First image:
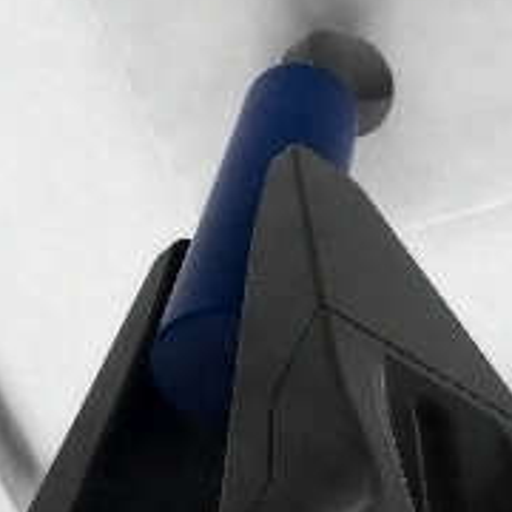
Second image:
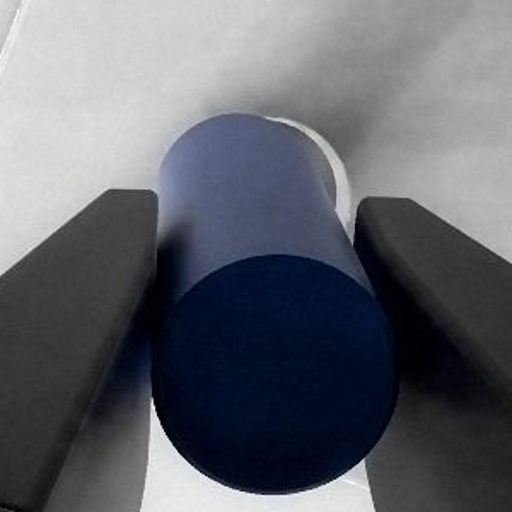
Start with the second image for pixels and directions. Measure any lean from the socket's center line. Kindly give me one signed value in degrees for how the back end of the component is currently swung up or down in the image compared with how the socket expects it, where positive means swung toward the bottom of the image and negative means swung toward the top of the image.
+12°
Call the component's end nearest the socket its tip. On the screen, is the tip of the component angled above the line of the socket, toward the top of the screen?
Yes
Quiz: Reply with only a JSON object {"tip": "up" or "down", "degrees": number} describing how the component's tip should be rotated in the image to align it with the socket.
{"tip": "down", "degrees": 12}
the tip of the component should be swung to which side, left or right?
right
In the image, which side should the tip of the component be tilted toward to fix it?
Right
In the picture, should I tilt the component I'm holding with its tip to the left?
No
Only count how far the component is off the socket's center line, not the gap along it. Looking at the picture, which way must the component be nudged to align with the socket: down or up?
Down
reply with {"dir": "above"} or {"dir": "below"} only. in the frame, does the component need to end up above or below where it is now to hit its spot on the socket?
{"dir": "below"}
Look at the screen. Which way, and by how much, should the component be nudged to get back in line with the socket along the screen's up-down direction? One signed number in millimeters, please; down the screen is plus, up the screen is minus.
+0.9 mm
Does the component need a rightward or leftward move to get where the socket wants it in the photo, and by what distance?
Rightward, 3.4 mm
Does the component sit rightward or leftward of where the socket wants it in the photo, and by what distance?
Leftward, 3.4 mm
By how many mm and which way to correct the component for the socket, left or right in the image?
3.4 mm right
